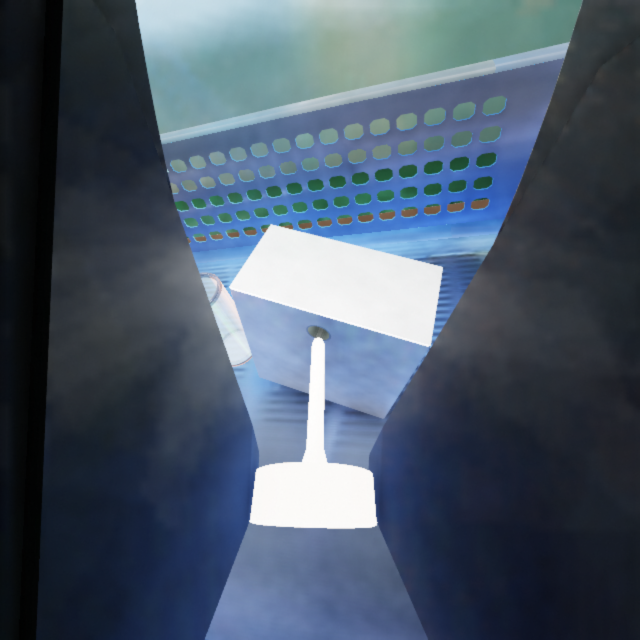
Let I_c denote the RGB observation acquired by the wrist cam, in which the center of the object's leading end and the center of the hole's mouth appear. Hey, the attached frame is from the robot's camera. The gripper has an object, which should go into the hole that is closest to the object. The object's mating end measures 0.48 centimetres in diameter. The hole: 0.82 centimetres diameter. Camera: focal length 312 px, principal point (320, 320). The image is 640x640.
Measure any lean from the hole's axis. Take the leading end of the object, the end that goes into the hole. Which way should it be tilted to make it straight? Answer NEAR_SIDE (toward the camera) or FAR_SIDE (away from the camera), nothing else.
NEAR_SIDE
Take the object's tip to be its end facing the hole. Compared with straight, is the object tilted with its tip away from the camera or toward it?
It's tilted with its tip away from the camera.
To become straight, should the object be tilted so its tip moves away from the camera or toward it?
It should be tilted so its tip moves toward the camera.
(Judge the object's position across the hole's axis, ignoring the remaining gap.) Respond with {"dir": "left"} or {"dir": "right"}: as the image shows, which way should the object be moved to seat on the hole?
{"dir": "left"}
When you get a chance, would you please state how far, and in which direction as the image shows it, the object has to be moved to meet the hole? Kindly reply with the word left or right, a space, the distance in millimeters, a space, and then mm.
left 0.9 mm
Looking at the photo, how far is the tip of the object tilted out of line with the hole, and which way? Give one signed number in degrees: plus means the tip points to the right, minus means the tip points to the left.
-17°
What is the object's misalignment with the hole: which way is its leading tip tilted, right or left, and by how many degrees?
Left, 17 degrees
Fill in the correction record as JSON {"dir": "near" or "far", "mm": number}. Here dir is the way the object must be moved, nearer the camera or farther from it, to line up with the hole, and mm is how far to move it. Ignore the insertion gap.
{"dir": "near", "mm": 3.5}
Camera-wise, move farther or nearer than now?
Nearer
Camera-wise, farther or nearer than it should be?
Farther
